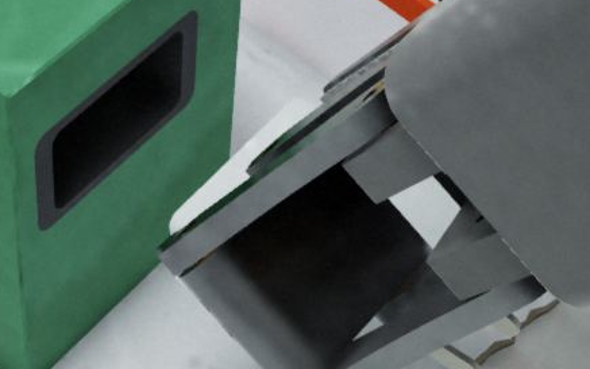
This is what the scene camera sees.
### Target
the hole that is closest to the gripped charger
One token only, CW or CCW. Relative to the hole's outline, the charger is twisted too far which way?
CCW
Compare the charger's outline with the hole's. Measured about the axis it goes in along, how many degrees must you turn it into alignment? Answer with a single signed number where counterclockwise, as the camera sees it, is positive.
-6 degrees
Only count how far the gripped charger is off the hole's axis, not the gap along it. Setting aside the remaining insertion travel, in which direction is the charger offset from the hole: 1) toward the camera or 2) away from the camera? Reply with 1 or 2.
2
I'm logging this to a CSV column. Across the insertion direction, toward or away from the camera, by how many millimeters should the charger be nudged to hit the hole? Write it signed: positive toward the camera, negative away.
1.6
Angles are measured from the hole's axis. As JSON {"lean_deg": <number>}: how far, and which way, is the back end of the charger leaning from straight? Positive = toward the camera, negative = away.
{"lean_deg": 3}
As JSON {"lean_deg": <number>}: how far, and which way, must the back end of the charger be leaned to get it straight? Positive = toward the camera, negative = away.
{"lean_deg": -3}
